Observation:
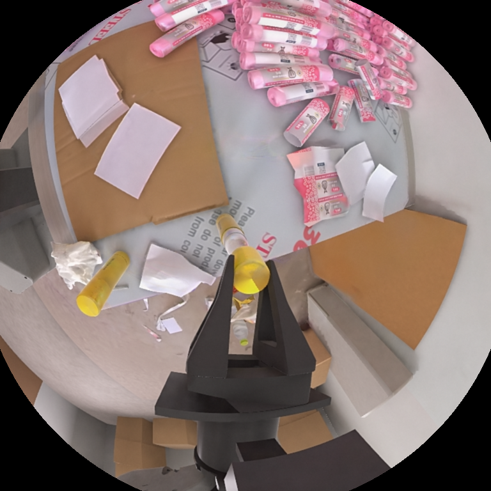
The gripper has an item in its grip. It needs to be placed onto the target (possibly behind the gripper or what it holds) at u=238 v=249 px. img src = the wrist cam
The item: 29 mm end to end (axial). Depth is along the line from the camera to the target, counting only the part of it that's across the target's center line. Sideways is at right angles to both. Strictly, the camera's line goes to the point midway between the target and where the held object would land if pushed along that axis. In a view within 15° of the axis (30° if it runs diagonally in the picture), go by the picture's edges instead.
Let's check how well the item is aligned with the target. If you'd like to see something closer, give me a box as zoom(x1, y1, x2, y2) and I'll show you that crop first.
zoom(200, 210, 300, 310)
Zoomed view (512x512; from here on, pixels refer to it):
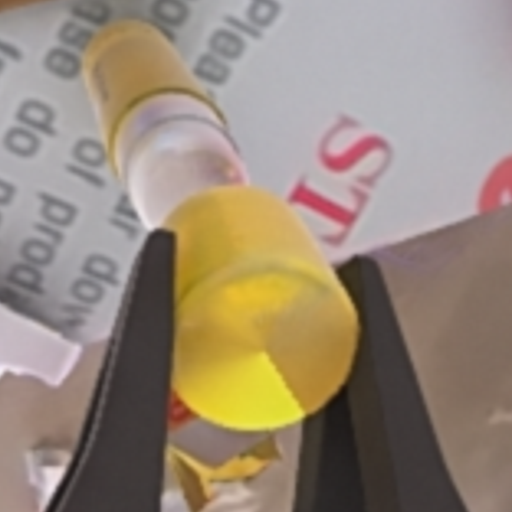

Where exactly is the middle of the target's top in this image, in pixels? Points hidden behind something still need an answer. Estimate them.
[197, 201]

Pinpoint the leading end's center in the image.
[231, 262]

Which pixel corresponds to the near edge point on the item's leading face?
[196, 193]

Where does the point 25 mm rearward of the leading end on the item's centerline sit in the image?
[259, 337]

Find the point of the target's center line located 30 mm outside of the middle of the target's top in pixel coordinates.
[237, 280]

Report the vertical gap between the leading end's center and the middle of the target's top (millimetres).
17.6 mm

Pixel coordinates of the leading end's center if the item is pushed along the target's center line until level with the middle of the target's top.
[208, 218]

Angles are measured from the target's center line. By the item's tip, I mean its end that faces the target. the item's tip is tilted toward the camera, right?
no

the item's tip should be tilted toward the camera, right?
yes

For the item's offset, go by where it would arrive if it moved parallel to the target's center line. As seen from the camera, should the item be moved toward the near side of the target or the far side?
near

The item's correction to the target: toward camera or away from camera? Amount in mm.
Toward camera, 3.8 mm.

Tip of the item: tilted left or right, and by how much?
Right by 3°

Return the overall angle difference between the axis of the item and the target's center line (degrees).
5 degrees
